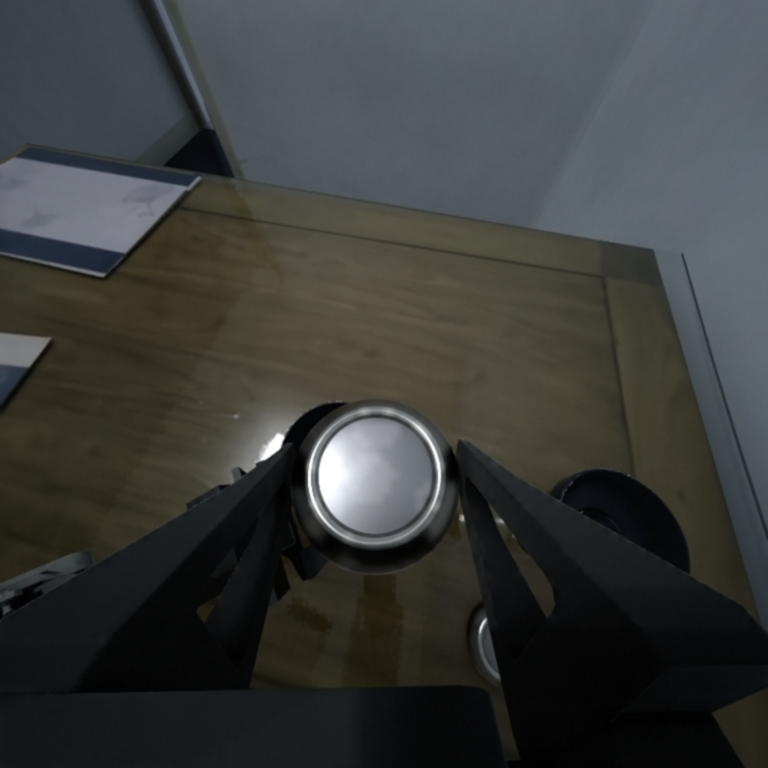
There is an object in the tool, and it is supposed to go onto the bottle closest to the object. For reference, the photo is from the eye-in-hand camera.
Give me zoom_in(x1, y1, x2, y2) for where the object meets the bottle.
zoom_in(160, 330, 520, 690)
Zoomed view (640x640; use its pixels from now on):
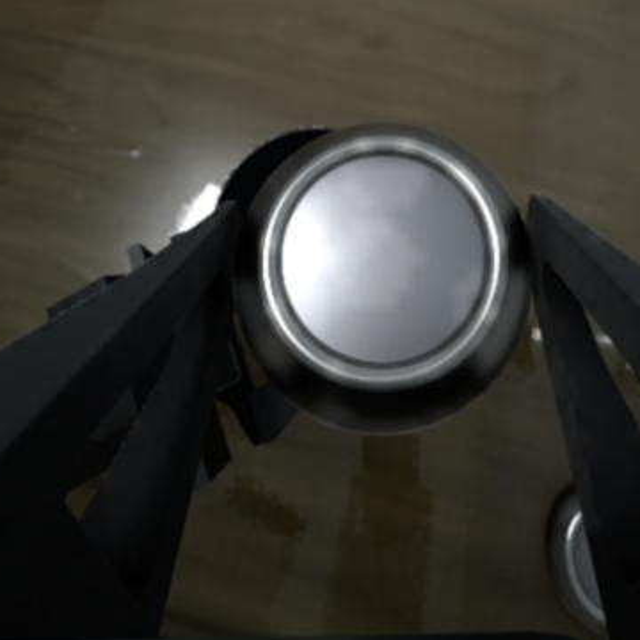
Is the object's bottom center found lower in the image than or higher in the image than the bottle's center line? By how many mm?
15.7 mm lower
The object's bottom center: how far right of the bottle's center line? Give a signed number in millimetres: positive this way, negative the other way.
21.5
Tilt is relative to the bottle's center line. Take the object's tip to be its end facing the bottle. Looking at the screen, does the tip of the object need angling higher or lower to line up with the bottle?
Higher
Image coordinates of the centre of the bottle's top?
(312, 219)
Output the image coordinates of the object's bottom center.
(383, 261)
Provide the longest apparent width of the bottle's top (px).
214
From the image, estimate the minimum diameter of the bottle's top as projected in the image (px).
198
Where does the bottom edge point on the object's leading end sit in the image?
(381, 435)
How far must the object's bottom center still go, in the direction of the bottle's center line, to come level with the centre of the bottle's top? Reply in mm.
Hard to tell when looking along the axis: roughly 27 to 43 mm. A side view would help.
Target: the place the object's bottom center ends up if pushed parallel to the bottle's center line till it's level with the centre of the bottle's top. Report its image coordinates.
(385, 276)
